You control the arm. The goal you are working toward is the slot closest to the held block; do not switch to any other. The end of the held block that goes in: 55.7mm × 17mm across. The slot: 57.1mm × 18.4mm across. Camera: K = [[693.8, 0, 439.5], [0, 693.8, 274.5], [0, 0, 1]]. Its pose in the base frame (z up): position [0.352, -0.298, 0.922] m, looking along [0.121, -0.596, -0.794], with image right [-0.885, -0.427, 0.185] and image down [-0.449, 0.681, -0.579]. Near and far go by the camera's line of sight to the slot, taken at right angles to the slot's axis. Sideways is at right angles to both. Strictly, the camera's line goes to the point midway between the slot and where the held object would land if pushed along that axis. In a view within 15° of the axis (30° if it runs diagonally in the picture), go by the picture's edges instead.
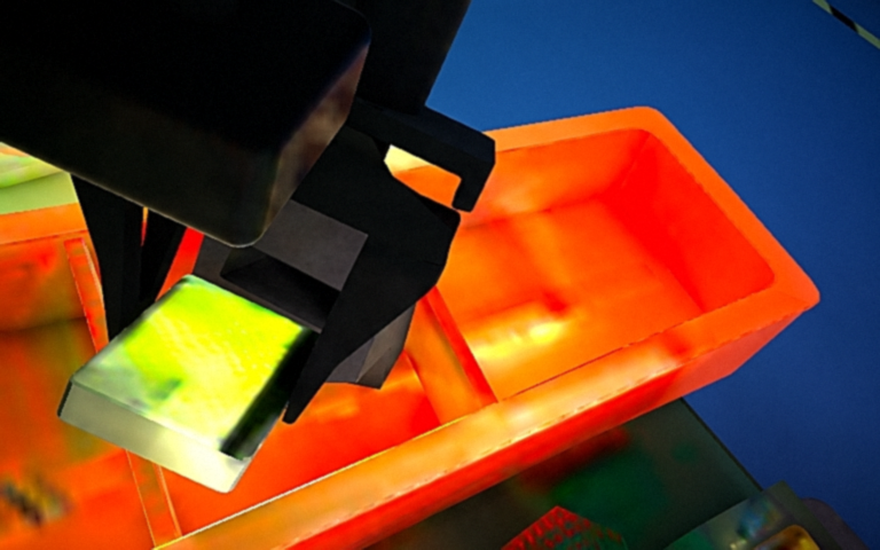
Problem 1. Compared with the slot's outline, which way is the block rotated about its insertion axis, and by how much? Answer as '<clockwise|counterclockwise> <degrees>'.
clockwise 2

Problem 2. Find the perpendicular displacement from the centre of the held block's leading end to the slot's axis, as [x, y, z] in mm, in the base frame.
[3.5, -0.9, 1.3]

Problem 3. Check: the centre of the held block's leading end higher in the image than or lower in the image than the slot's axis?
lower

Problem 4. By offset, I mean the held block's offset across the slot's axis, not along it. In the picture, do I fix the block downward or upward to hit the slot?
Fix it upward in the picture.

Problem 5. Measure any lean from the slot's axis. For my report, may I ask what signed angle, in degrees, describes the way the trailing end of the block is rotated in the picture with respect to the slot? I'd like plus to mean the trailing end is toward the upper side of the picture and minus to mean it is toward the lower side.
-13°

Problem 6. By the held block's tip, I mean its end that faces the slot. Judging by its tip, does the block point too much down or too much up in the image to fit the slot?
up

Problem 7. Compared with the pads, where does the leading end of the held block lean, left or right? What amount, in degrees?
right, 2°

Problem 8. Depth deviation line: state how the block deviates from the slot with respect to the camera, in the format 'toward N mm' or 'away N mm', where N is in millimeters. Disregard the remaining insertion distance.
toward 1 mm

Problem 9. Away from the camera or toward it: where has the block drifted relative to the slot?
Toward it

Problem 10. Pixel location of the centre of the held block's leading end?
(249, 320)

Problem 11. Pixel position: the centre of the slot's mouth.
(286, 287)

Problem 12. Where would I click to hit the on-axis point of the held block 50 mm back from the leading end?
(174, 407)

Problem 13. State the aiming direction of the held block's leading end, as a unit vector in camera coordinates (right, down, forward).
[0.18, -0.44, 0.88]

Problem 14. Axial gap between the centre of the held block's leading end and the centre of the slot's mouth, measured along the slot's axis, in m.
0.035 m

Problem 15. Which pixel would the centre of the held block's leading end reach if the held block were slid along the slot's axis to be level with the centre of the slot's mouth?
(293, 295)
